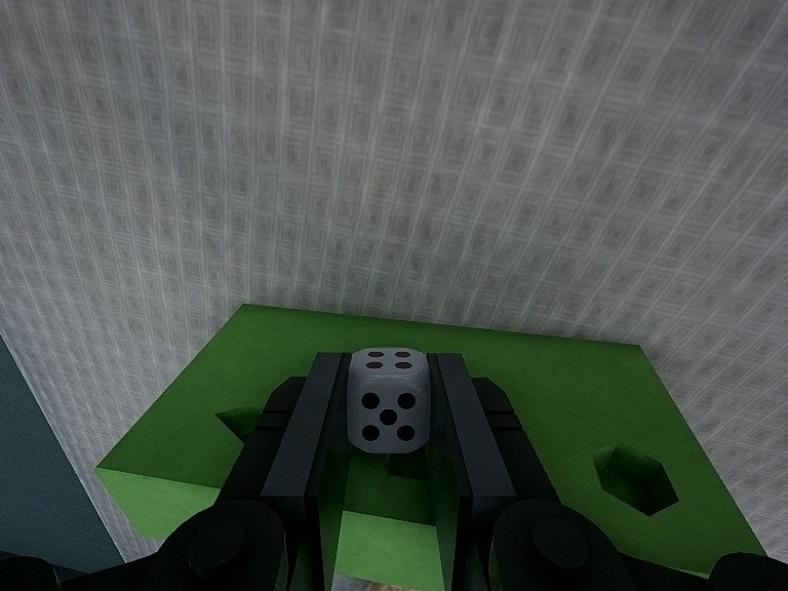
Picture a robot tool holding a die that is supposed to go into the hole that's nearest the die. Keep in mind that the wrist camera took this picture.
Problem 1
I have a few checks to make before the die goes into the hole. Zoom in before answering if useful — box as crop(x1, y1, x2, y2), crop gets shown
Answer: crop(210, 250, 530, 570)
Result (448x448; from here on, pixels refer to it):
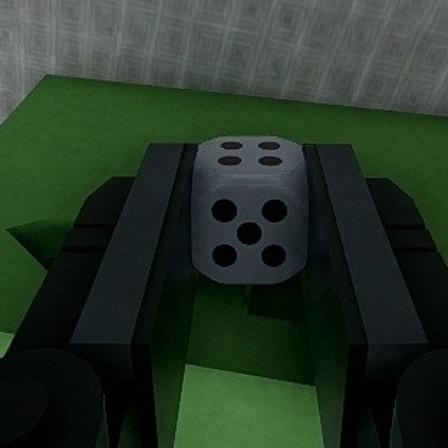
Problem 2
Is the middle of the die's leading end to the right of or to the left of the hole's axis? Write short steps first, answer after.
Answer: Leading end at [249, 254], hole at [303, 272]
Gap along the axis ≈ 4.4 mm
Pushed straight in, it lands at [249, 272]
Its miss has a component of 53.9 px left
Scale that way ≈ 6.34 px/mm
Offset = 53.9 / 6.34 = 8.5 mm
Final answer: left
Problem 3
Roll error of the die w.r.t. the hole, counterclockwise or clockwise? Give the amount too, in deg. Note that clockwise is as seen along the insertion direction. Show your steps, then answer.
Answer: Across its leading end, its midline runs from [195, 254] to [303, 254]
Matched to the hole, that would run from [197, 249] to [303, 259]
So it's rolled about 9° counterclockwise
Final answer: counterclockwise, 9°
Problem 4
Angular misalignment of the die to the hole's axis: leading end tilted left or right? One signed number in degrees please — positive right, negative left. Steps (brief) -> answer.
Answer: Leading end at [249, 254]
10 mm back along its center line: [249, 194]
If it were straight, that would be at [249, 209]
The difference has a component of 2.0 px left
At about 6.83 px/mm, that's 2.0 / 6.83 = 0.3 mm
Its tail end leans asin(0.3 / 10) = 2° that way, so its leading end points right
Final answer: +2
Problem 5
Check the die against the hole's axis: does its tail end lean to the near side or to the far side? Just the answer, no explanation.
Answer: far side
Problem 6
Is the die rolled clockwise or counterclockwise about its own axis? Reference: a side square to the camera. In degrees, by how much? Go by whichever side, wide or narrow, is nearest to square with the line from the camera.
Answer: 0°
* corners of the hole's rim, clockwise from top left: [257, 224], [358, 238], [358, 331], [239, 312]
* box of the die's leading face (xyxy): [193, 227, 305, 287]
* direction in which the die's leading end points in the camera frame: [-0.01, 0.98, 0.22]
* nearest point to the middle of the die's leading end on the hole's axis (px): [305, 254]
